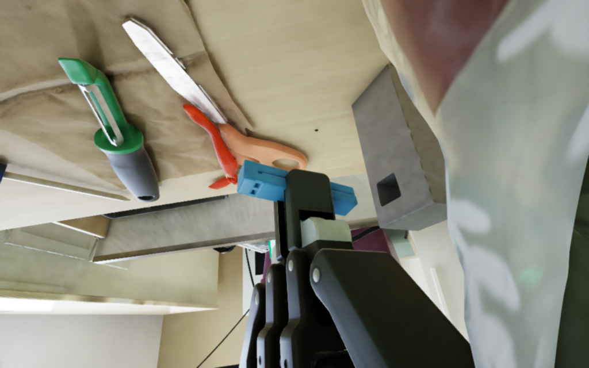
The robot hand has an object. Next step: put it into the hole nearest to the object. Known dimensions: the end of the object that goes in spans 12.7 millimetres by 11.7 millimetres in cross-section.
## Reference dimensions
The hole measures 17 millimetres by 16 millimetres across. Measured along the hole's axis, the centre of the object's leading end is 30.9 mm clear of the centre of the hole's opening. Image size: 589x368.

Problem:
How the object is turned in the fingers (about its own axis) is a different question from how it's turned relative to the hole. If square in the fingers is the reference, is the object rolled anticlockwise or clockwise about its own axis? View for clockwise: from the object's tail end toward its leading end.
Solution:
Anticlockwise

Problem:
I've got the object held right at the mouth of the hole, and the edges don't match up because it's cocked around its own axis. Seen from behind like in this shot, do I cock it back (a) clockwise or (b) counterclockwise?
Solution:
a

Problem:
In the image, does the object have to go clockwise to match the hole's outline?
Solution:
Yes.

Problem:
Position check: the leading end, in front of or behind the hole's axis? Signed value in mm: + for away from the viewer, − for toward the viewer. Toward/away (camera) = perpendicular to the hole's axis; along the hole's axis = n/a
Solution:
-7.2

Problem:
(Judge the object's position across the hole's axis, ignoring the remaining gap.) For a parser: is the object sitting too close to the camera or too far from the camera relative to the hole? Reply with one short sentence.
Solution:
It is too close to the camera.

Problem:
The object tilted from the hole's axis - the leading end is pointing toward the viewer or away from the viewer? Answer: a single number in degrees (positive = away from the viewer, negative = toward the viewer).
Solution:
-2.2

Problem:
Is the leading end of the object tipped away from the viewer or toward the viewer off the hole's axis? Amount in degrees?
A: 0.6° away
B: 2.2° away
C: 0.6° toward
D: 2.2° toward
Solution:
D

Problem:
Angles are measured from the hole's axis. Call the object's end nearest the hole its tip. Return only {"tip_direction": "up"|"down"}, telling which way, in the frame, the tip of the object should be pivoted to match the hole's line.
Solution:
{"tip_direction": "up"}

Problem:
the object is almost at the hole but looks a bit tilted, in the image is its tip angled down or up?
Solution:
its tip is angled down.

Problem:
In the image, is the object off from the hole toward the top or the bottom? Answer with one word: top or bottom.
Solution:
bottom

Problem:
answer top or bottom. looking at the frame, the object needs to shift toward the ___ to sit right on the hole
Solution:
top

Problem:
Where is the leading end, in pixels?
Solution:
(350, 202)

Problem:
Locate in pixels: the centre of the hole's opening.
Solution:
(387, 189)

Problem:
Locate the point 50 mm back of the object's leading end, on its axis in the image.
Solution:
(261, 181)

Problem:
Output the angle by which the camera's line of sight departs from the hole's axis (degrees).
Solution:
47.1°

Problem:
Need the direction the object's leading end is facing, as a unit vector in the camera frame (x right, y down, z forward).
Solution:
[0.91, 0.21, 0.37]

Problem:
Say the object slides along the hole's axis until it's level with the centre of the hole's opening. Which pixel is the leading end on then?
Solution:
(394, 207)
